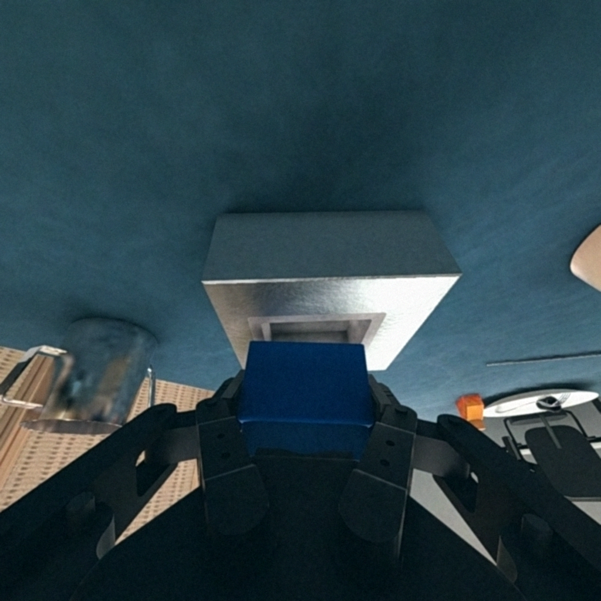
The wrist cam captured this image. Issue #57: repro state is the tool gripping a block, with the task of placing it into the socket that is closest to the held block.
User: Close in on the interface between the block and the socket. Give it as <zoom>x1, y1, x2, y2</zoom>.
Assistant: <zoom>160, 260, 370, 470</zoom>
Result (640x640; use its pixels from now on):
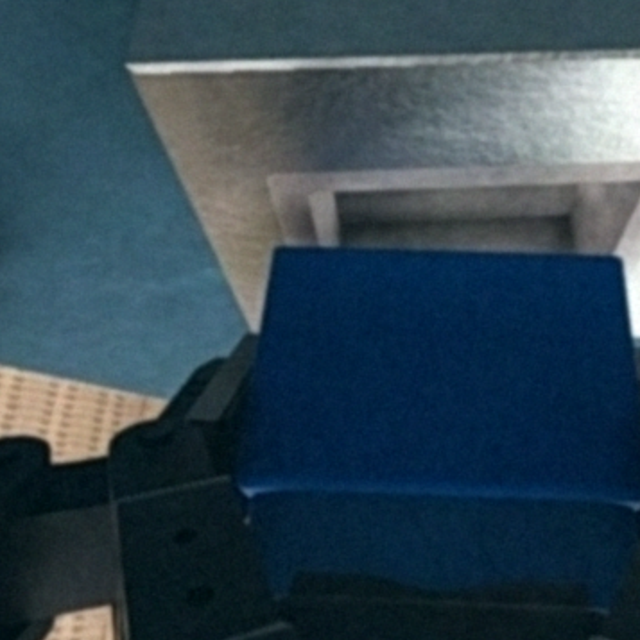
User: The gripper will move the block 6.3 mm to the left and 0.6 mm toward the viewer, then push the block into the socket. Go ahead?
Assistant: No. That move goes the wrong way. Tilt the block's back end 4.9° to the right, pivoting on its leading end. Move the block 6.3 mm to the right and 0.6 mm toward the viewer. Then slide it straight in.
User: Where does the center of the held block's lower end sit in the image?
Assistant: (444, 315)
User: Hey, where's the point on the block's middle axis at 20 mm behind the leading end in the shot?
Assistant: (442, 413)
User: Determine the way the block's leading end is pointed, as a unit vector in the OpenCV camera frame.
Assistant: [0.03, -0.81, 0.58]
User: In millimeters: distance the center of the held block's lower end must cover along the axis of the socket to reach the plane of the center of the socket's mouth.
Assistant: 11.7 mm
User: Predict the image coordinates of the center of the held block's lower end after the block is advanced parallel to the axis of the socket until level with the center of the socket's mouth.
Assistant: (441, 265)
